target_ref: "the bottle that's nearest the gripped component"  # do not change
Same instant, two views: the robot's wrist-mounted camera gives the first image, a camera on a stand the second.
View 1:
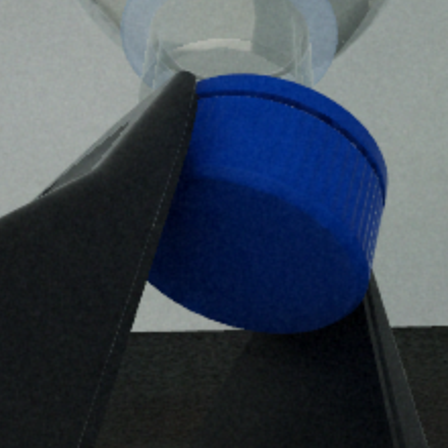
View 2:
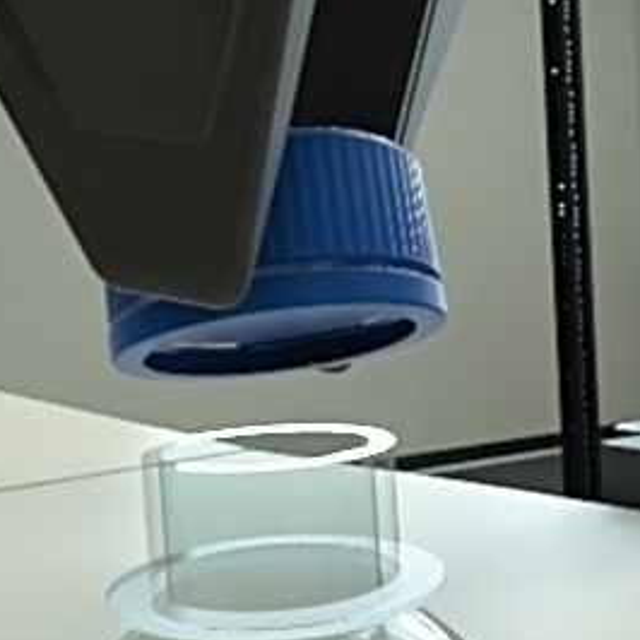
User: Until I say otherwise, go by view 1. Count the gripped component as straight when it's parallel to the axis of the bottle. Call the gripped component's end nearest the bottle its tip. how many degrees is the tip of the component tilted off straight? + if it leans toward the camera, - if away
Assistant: -4°

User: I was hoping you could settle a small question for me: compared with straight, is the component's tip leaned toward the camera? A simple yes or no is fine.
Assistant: No

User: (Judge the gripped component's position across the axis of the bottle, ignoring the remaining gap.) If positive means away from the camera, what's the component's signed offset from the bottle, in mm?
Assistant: +0.9 mm

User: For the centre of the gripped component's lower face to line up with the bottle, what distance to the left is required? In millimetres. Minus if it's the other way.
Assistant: 5.6

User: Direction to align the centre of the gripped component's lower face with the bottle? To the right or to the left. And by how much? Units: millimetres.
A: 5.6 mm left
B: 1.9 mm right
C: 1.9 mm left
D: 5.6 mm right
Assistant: A
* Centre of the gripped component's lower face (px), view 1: x=268, y=165
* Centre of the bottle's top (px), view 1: x=227, y=104
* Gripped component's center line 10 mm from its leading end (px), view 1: x=247, y=227
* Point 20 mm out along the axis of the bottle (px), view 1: x=221, y=231
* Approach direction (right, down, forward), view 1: [-0.01, -0.71, 0.70]
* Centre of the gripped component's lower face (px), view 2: x=280, y=347
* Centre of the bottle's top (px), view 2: x=267, y=445
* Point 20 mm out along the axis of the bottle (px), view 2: x=254, y=233
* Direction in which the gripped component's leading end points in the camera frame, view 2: [0.14, 0.97, -0.19]
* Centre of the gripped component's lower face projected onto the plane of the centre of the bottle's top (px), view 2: x=287, y=453
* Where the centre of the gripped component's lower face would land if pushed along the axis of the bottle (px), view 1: x=268, y=109

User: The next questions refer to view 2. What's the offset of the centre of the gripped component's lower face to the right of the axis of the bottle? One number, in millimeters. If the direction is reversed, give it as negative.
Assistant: 1.8

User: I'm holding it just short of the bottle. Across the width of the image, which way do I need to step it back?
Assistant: To the left.
